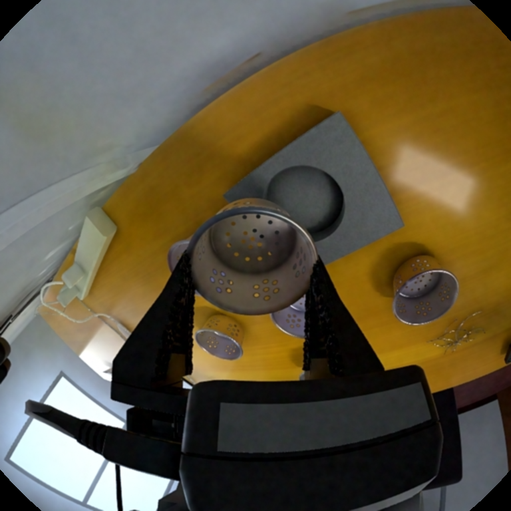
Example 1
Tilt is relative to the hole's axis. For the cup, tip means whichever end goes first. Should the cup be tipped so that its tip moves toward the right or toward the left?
Its tip should move toward the right.
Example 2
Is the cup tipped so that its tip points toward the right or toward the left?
Its tip points toward the left.
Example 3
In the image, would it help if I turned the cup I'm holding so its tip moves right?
Yes
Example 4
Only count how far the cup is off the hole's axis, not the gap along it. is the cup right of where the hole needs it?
no
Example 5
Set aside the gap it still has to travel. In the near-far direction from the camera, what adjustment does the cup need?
Move it nearer the camera.
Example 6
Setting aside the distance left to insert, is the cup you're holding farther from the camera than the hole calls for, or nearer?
Farther
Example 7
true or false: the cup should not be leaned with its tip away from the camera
true
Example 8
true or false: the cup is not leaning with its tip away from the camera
false
